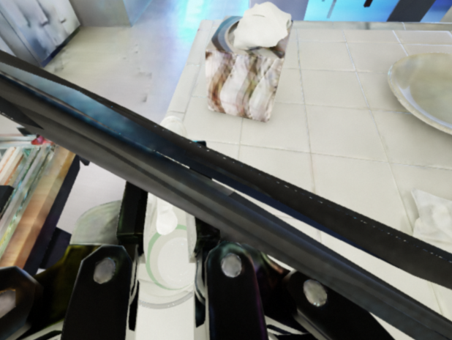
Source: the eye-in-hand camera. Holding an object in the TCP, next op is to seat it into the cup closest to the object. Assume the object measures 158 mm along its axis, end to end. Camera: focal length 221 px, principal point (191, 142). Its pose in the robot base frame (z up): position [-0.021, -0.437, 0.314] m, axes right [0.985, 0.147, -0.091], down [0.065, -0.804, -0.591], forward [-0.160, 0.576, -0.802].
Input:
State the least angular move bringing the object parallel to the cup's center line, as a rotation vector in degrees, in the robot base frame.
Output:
[0, -13, 0]

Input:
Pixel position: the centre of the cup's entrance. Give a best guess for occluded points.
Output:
(162, 240)

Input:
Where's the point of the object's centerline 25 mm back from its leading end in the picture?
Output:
(163, 227)

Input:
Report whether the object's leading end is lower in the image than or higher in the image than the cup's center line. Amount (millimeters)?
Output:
5.4 mm higher

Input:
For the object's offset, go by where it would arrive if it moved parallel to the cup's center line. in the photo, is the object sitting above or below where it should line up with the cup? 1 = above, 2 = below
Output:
1

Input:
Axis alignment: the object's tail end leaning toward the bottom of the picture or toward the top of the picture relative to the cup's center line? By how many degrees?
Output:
2 degrees down

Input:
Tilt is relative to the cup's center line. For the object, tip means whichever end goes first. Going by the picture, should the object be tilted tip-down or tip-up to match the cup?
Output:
tip-down

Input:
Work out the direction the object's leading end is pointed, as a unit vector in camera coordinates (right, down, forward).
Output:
[-0.13, 0.56, 0.82]

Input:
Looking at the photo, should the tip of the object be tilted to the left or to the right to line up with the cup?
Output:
To the right.

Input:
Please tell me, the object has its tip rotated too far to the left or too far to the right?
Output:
Too far to the left.

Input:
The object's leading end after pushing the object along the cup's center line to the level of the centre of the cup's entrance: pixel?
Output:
(162, 234)

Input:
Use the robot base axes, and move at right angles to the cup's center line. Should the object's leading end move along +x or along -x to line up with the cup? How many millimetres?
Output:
0.9 mm +x

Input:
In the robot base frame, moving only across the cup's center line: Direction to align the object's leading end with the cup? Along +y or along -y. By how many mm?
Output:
5.4 mm -y

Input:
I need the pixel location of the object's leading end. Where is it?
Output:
(162, 234)

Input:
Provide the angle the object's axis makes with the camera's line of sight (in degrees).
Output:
12
